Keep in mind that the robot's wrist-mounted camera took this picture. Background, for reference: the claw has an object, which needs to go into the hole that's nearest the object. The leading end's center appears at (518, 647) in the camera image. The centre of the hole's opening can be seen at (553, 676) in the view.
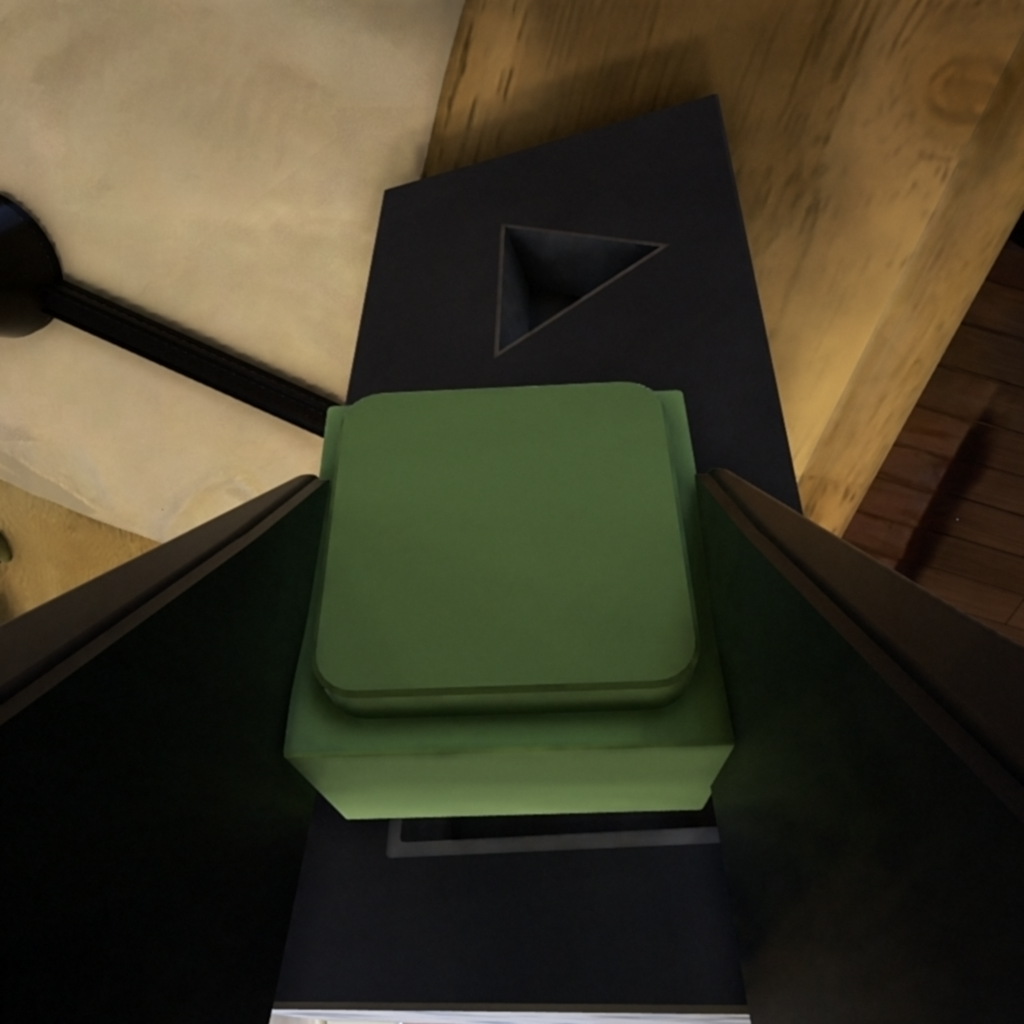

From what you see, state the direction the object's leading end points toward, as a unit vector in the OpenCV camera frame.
[0.05, 0.54, 0.84]
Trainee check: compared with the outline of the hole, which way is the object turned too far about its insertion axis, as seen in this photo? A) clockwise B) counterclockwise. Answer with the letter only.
B
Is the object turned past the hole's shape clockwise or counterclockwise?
counterclockwise
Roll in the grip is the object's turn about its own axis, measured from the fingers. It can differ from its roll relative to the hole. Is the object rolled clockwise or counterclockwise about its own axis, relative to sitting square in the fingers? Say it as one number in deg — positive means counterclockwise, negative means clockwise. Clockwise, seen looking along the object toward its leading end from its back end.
+2
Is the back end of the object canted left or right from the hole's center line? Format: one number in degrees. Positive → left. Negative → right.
-15
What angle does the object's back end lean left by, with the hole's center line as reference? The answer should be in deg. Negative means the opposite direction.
-15
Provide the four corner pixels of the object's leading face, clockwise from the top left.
(370, 518), (663, 506), (703, 810), (342, 820)
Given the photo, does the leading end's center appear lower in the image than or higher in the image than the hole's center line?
lower
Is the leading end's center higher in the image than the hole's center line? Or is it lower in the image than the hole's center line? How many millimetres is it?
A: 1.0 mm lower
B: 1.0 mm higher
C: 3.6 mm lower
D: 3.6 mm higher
C
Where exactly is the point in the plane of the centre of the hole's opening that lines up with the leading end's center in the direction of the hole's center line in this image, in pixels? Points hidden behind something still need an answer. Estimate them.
(561, 704)
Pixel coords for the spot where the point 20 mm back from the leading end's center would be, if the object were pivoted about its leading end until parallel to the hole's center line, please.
(440, 545)
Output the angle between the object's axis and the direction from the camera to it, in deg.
23°
